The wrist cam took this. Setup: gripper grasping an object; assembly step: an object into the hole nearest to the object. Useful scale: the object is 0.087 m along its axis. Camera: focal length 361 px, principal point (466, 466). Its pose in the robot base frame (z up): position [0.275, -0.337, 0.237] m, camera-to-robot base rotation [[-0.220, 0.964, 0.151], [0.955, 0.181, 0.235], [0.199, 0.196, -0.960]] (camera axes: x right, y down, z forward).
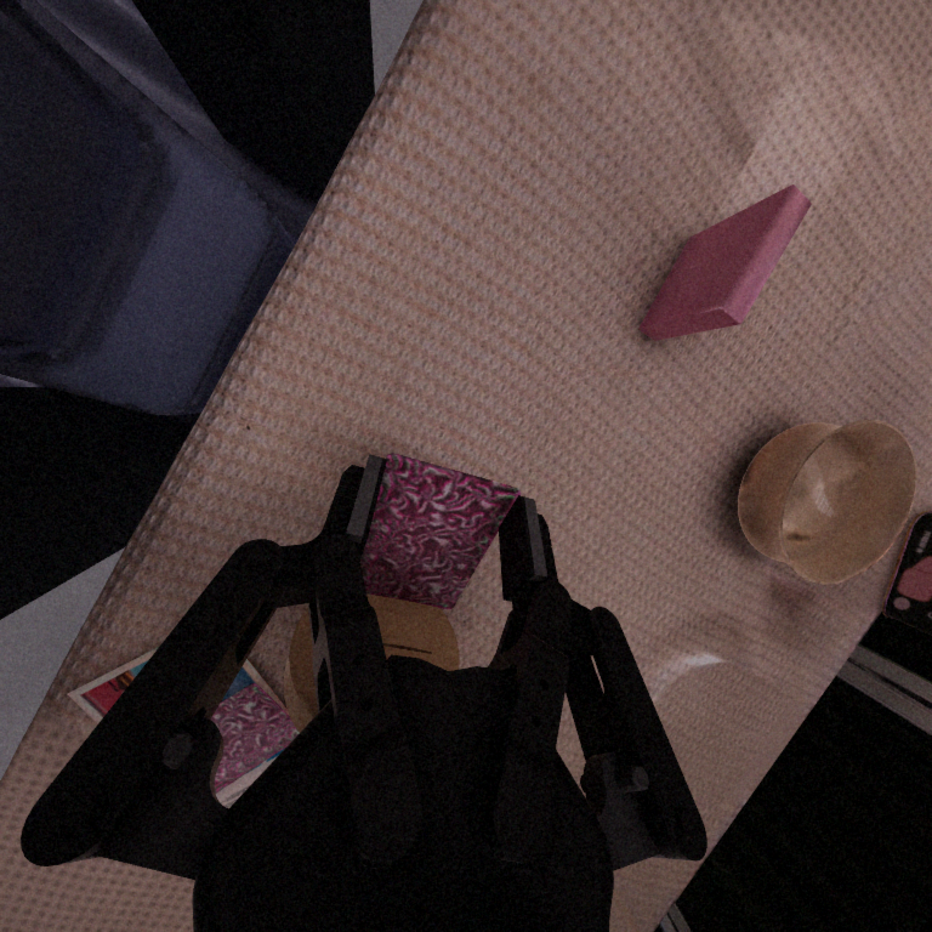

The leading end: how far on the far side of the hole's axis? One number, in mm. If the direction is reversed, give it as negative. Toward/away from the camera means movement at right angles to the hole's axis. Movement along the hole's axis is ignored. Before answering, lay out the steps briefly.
Leading end at (400, 599), hole at (381, 643)
Gap along the axis ≈ 33.1 mm
Pushed straight in, it lands at (383, 636)
Its miss has a component of 7.7 px away from the camera
Scale that way ≈ 1.7 px/mm
Offset = 7.7 / 1.7 = 4.5 mm
Answer: 4.5
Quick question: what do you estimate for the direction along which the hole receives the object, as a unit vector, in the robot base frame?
[0.92, -0.09, -0.37]
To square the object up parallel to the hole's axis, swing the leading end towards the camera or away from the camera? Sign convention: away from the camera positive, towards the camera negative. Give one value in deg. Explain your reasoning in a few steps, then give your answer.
Leading end at (400, 599)
50 mm back along its center line: (429, 534)
If it were straight, that would be at (430, 530)
The difference has a component of 4.1 px towards the camera
At about 1.47 px/mm, that's 4.1 / 1.47 = 2.8 mm
Its rear end leans asin(2.8 / 50) = 3° that way, so its leading end points away from the camera
Answer: -3
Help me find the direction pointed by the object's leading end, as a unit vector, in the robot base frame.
[0.90, -0.08, -0.43]
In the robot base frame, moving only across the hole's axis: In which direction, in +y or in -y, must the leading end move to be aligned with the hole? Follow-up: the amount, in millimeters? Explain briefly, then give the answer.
Move right ≈ 0.6 mm, along [0.19, 0.95, 0.25]
Move away from the camera ≈ -4.5 mm, along [-0.33, 0.30, -0.89]
y: 0.6 × 0.95 + -4.5 × 0.3 = -0.8 mm
Answer: 0.8 mm -y
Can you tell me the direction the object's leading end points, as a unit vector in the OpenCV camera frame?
[-0.36, 0.77, 0.52]
